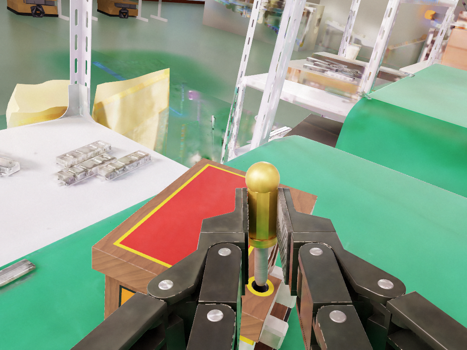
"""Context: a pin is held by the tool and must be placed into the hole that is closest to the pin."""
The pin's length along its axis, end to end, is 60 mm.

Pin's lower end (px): (260, 283)
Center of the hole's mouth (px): (260, 285)
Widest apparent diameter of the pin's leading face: 11 px
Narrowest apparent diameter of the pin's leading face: 7 px
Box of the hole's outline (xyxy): [252, 280, 267, 291]
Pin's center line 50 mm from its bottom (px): (262, 185)
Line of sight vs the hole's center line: 48°
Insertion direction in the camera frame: [-0.17, 0.87, 0.46]
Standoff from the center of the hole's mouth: 3.0 mm
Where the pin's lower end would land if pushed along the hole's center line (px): (259, 288)
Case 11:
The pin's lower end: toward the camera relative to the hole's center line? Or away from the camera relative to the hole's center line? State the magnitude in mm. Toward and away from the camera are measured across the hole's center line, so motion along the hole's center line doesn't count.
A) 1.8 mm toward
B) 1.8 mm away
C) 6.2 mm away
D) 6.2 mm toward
A
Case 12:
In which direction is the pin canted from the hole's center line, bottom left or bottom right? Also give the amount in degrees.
Right, 11°
